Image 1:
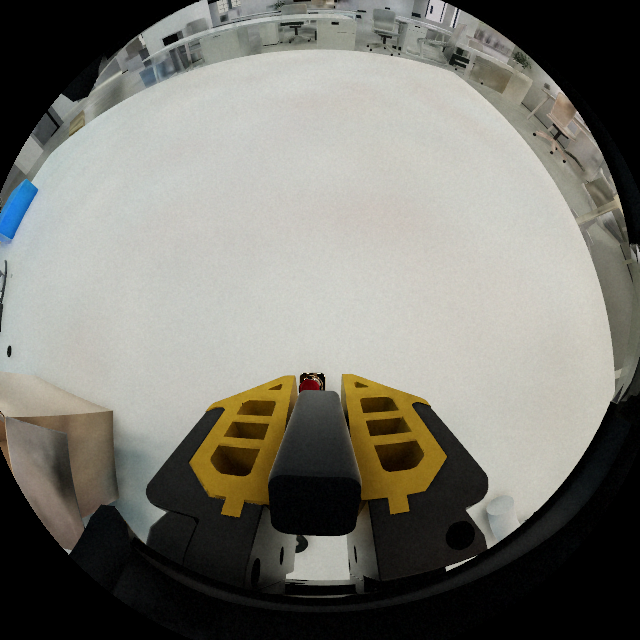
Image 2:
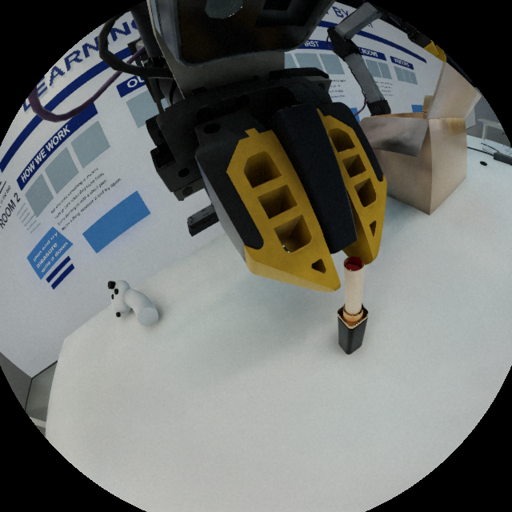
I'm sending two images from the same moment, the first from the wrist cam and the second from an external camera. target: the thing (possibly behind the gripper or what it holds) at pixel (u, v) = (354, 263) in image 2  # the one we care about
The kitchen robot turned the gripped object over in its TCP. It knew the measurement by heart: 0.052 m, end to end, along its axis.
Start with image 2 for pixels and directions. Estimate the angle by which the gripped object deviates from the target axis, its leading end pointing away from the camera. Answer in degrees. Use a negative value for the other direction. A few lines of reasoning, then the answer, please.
If it were straight, the gripped object would be seen about 53° from end-on
It's seen about 62° from end-on
Its tail end leans 62 - 53 = 9° away from the camera, so its leading end points toward the camera
=> -9
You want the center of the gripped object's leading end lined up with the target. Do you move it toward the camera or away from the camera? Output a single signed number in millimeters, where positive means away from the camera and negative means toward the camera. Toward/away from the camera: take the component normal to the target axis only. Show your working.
Leading end at (335, 241), target at (354, 263)
Gap along the axis ≈ 9.7 mm
Pushed straight on, it lands at (337, 259)
Its miss has a component of 5.2 px away from the camera
Scale that way ≈ 1.61 px/mm
Offset = 5.2 / 1.61 = 3.2 mm
=> -3.2
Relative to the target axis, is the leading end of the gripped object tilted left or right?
right
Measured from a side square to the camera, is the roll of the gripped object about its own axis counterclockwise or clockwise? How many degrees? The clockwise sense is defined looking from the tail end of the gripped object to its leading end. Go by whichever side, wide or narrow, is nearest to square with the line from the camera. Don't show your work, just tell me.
counterclockwise, 31 degrees
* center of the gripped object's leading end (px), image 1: (318, 409)
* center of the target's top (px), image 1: (309, 389)
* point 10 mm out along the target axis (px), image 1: (308, 390)
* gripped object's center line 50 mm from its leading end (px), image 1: (314, 502)
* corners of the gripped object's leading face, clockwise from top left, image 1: (298, 389), (340, 390), (338, 428), (297, 427)
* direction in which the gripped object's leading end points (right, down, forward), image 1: [0.01, 0.04, 1.00]
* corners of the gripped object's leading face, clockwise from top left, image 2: (311, 244), (338, 229), (360, 238), (331, 255)
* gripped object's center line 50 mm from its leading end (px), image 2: (291, 117)
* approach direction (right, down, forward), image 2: [0.35, 0.74, 0.57]
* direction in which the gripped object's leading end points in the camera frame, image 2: [0.40, 0.82, 0.40]
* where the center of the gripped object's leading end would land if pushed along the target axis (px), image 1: (318, 406)
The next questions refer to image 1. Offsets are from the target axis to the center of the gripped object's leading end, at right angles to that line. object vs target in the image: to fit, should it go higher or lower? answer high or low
high
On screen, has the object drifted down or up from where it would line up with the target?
Down
